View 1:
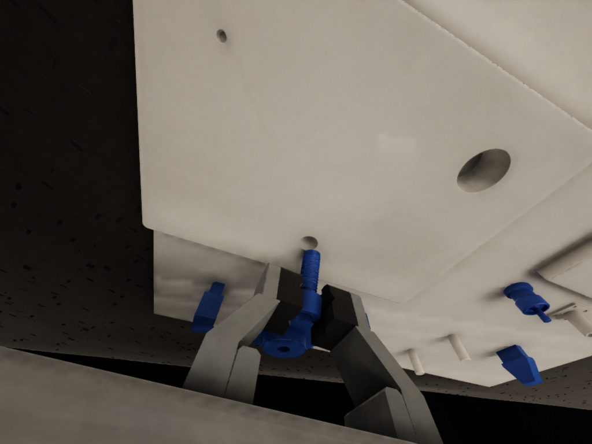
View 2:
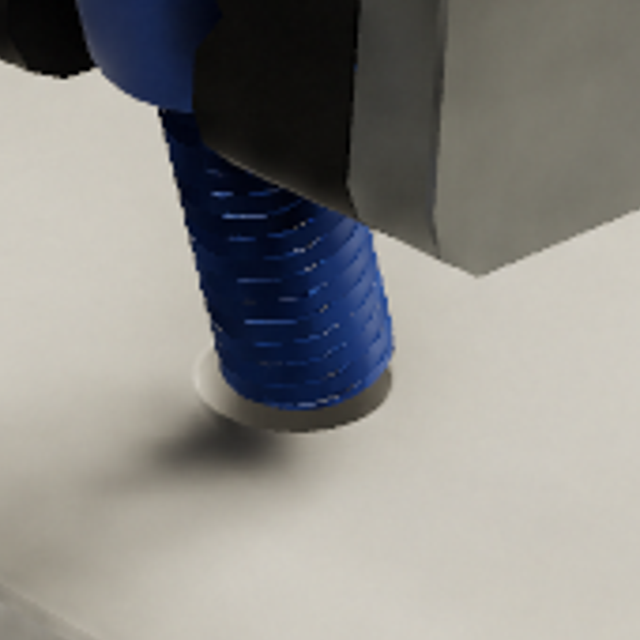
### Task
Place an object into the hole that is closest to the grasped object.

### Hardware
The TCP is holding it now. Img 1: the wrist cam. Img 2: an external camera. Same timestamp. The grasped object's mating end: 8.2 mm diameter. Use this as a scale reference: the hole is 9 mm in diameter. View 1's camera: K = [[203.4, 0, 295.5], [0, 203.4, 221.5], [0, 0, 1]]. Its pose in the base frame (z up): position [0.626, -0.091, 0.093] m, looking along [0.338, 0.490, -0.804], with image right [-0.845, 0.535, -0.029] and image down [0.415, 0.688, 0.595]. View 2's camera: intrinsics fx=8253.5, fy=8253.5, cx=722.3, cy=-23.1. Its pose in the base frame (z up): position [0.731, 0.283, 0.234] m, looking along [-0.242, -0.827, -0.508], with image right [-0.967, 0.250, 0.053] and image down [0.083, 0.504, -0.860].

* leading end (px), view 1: (312, 254)
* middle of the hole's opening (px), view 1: (308, 243)
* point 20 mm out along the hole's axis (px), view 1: (309, 277)
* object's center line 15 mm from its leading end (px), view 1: (308, 283)
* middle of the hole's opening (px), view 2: (293, 376)
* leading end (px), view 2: (308, 357)
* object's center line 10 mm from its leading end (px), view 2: (270, 195)
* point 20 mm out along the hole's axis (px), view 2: (305, 10)
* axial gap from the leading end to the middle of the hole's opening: 3.7 mm
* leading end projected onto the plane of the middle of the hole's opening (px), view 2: (306, 422)
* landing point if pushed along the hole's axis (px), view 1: (311, 249)
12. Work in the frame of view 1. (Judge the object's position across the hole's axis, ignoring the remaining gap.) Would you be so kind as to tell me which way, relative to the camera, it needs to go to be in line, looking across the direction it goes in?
Toward the camera
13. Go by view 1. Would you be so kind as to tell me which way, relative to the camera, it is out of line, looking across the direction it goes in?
Away from the camera
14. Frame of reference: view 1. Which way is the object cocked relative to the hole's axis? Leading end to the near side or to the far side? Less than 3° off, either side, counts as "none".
near side
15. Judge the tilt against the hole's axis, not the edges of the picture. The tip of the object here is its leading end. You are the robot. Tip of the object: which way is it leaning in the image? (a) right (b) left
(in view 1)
a
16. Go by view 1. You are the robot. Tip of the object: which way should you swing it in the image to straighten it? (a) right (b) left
b
